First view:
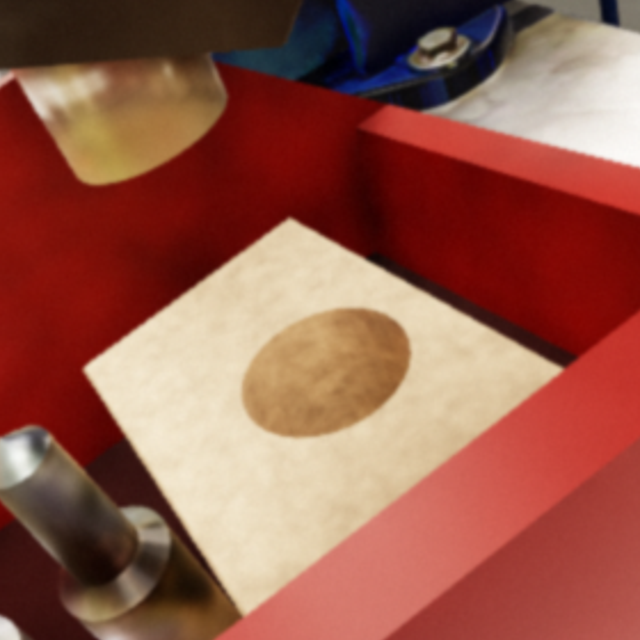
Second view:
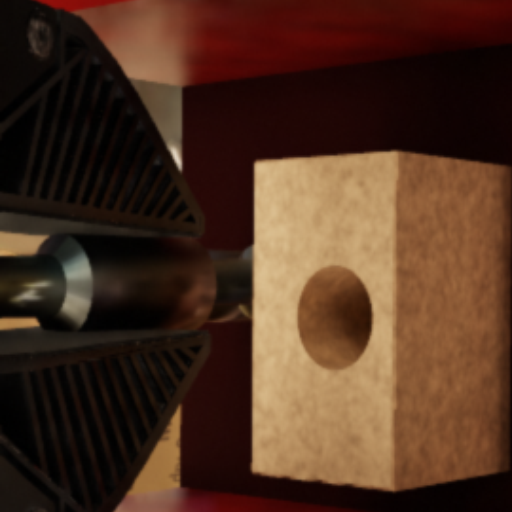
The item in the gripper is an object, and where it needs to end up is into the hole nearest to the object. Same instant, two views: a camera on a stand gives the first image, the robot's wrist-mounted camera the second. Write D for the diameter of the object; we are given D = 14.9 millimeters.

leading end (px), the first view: [149, 131]
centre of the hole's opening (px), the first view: [322, 368]
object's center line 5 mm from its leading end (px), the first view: [122, 80]
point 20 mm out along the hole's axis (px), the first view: [246, 218]
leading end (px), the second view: [184, 284]
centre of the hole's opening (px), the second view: [334, 317]
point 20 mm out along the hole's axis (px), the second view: [244, 319]
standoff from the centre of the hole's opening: 29.7 mm
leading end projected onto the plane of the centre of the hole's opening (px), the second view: [323, 285]
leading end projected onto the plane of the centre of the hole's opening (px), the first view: [274, 360]

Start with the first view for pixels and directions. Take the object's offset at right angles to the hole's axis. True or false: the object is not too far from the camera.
False

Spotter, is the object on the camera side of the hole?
No

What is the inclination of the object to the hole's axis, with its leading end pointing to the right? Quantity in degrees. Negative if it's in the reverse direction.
-1

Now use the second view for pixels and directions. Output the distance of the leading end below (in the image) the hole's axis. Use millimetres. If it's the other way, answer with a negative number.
-5.7

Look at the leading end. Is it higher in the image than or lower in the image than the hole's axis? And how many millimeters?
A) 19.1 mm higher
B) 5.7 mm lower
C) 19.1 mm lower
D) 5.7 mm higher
D
